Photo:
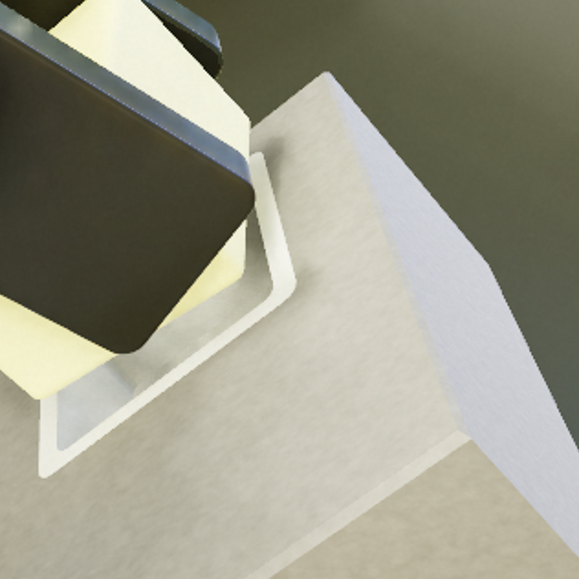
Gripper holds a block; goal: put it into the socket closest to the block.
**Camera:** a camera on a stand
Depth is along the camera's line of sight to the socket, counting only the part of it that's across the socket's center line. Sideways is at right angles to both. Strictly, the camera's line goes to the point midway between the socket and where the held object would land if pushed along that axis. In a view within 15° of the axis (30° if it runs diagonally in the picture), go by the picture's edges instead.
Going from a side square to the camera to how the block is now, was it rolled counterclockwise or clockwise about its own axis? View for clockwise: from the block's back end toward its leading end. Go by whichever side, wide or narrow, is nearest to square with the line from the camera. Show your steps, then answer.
Across its leading end, its midline runs from (53, 321) to (252, 193)
Square to the camera, that would run from (58, 354) to (241, 165)
So it's rolled about 29° clockwise
=> clockwise

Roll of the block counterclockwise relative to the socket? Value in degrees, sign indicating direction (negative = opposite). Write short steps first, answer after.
Across its leading end, its midline runs from (53, 321) to (252, 193)
Matched to the socket, that would run from (52, 337) to (251, 179)
So it's rolled about 11° clockwise
=> -11

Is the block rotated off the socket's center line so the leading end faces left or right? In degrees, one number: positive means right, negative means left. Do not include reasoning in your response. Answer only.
2

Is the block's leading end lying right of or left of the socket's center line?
right

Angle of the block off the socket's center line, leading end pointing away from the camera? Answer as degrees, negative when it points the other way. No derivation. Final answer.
3

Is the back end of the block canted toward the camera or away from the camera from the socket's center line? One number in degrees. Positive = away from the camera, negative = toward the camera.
-3

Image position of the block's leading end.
(149, 260)

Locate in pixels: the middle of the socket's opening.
(156, 305)

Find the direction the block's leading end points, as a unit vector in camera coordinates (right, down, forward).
[0.62, 0.59, 0.52]

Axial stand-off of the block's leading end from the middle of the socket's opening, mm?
4.5 mm

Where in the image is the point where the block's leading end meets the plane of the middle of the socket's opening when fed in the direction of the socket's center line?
(177, 288)

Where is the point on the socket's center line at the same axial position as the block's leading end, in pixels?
(128, 277)
